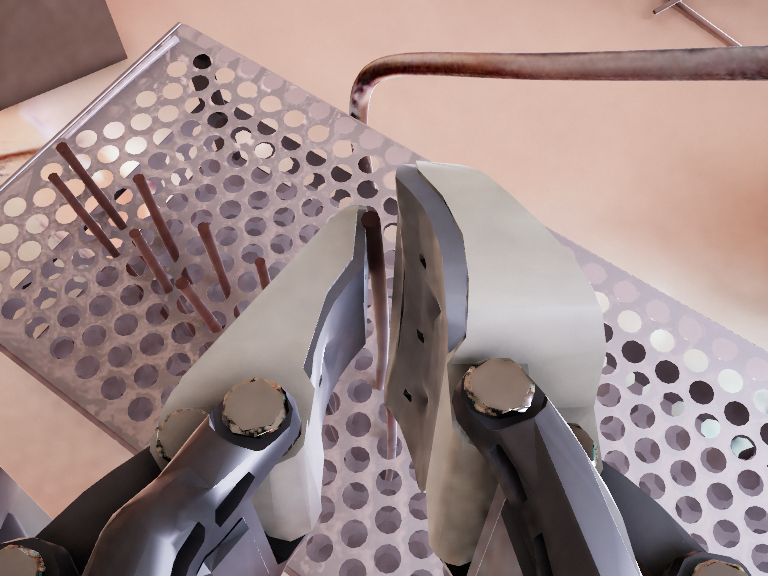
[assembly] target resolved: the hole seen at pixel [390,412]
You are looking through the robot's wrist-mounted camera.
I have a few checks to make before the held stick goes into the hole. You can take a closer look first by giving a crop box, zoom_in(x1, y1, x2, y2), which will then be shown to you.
zoom_in(320, 340, 430, 450)
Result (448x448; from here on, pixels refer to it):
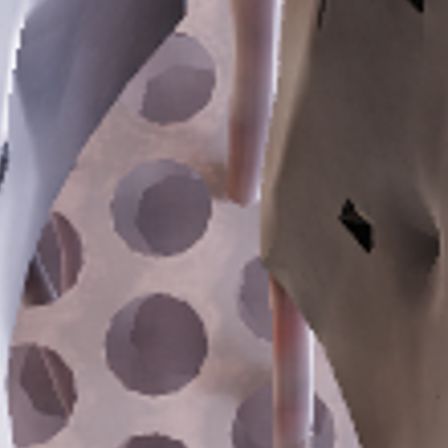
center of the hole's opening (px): (286, 294)
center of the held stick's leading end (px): (244, 188)
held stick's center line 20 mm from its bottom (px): (240, 125)
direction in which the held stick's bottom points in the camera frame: [0.01, 0.36, 0.93]
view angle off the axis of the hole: 14°
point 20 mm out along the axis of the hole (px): (288, 223)
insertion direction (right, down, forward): [0.00, 0.42, 0.91]
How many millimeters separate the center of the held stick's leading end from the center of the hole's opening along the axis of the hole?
Hard to tell from nearly end-on: probably 0 to 16 mm. A look from the side would help.
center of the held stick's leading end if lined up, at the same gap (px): (286, 292)
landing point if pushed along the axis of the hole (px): (244, 191)
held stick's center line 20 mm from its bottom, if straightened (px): (242, 109)
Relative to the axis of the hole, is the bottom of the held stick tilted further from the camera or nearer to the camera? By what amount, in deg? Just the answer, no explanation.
3° further
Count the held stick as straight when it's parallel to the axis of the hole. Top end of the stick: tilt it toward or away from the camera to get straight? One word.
away
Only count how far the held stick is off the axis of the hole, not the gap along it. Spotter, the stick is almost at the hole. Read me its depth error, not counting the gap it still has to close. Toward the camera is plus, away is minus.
-8.2 mm
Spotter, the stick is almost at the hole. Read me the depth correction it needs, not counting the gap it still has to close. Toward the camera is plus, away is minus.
+8.2 mm
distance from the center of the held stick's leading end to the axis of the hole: 8.9 mm
